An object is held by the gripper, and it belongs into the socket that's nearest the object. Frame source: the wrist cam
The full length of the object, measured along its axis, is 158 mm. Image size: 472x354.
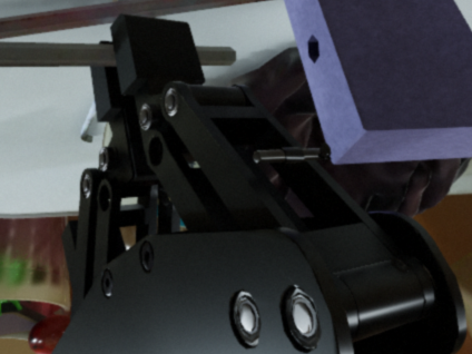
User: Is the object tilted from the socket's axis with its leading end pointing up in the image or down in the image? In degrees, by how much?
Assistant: down, 0.7°

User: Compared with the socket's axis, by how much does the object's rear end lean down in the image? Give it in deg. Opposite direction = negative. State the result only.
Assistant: -0.7

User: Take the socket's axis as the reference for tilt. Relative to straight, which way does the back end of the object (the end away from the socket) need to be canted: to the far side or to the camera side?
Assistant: Far side

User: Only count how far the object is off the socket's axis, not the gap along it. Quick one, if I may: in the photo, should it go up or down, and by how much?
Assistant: Up, 2.0 mm

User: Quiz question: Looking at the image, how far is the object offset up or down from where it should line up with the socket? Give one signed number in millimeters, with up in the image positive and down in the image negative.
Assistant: -2.0 mm

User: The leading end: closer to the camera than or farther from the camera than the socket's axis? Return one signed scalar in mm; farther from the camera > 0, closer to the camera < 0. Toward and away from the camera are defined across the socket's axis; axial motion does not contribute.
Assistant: -0.3
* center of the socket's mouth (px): [313, 48]
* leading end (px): [231, 56]
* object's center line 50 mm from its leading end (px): [63, 54]
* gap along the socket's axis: 25.1 mm
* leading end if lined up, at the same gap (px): [231, 48]
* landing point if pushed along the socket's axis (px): [314, 55]
